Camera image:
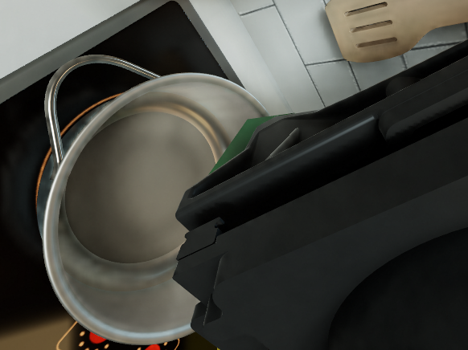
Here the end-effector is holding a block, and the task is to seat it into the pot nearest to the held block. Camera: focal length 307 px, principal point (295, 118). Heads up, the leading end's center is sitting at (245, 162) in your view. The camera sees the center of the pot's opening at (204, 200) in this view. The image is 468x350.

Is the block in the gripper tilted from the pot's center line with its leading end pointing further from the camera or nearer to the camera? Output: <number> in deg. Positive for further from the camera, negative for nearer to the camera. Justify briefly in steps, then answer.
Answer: If it were straight, the block would be seen about 41° from end-on
It's seen about 34° from end-on
Its tail end leans 41 - 34 = 7° nearer to the camera, so its leading end points further from the camera
=> 7
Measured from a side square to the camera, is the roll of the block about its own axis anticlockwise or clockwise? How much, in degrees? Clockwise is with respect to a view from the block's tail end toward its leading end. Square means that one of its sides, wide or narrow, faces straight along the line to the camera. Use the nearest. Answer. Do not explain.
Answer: 34° clockwise
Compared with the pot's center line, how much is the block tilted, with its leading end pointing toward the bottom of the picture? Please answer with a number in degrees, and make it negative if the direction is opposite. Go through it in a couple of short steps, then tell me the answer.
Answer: Leading end at (245, 162)
10 mm back along its center line: (256, 162)
If it were straight, that would be at (258, 163)
The difference has a component of 0.7 px toward the top of the picture
At about 1.99 px/mm, that's 0.7 / 1.99 = 0.4 mm
Its tail end leans asin(0.4 / 10) = 2° that way, so its leading end points toward the bottom of the picture
=> 2
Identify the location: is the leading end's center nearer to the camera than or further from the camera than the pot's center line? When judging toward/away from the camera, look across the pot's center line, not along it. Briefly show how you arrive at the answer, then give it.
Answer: Leading end at (245, 162), pot at (204, 200)
Gap along the axis ≈ 3.4 mm
Pushed straight in, it lands at (241, 161)
Its miss has a component of 26.2 px further from the camera
Scale that way ≈ 1.58 px/mm
Offset = 26.2 / 1.58 = 16.6 mm
=> Further
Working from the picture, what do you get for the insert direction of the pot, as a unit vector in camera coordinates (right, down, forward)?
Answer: [-0.76, 0.01, 0.65]
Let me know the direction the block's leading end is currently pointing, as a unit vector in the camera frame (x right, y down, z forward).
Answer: [-0.69, 0.08, 0.72]
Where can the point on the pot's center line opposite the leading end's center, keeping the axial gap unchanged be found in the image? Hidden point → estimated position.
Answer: (208, 201)
